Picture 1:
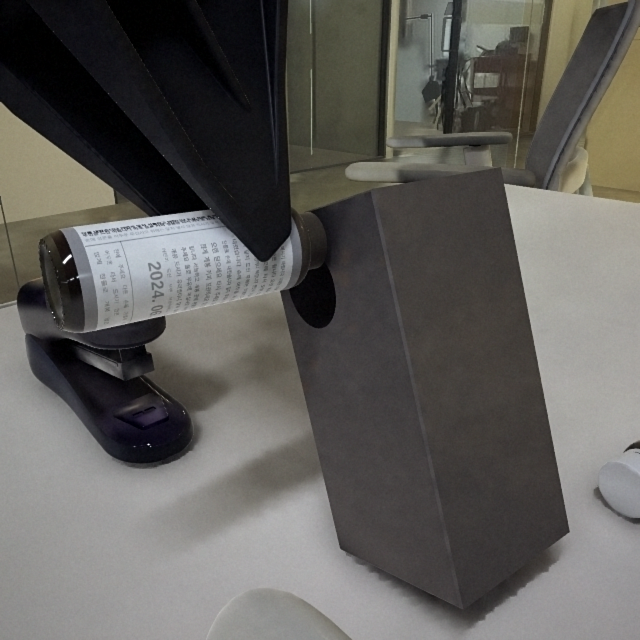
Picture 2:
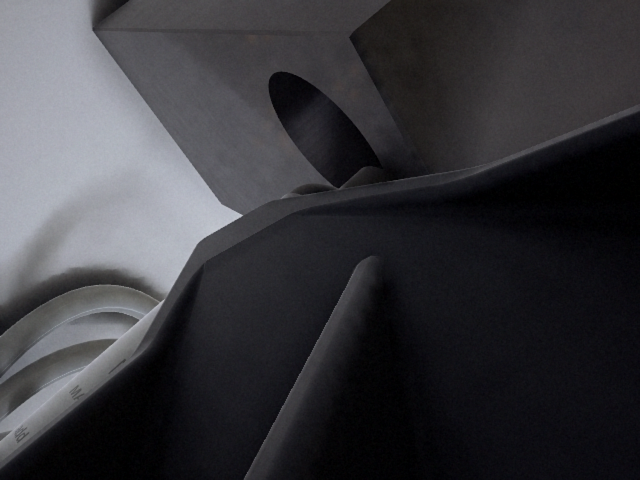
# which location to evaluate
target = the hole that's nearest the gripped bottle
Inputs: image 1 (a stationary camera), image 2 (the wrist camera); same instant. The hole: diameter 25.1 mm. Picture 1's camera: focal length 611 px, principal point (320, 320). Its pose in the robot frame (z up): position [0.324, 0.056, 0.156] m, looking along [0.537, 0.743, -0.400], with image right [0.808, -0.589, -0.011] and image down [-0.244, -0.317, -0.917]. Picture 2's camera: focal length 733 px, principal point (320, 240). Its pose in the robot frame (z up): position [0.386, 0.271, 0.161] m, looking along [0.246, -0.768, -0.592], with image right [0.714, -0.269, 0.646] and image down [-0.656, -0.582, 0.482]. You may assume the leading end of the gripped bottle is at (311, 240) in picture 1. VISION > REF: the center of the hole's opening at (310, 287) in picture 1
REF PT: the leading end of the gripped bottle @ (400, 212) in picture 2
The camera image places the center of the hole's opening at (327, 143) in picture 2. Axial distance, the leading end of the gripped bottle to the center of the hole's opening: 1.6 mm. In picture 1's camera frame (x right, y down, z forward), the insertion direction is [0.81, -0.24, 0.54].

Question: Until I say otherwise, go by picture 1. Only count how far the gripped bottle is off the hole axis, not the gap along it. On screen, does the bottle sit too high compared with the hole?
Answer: Yes
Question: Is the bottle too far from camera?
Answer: No
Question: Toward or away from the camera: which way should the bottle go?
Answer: Away from the camera
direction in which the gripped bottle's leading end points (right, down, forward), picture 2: [0.71, -0.64, 0.29]
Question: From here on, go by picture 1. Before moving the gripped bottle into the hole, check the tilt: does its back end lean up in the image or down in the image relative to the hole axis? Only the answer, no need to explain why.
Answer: up
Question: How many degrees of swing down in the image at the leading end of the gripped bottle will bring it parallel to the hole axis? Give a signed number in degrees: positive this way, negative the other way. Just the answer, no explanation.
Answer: -2
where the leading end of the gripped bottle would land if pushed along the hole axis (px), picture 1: (315, 239)
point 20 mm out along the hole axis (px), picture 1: (252, 303)
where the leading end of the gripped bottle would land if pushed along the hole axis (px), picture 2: (408, 205)
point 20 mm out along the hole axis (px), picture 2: (225, 232)
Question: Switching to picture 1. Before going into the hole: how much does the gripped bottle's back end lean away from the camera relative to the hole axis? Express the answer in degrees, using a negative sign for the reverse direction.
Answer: 1
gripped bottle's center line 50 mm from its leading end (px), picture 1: (138, 270)
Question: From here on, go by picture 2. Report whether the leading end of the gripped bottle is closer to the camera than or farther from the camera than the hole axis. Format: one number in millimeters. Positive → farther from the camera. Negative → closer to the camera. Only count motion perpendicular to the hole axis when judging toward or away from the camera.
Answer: -7.5
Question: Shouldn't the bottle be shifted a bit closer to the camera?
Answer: No
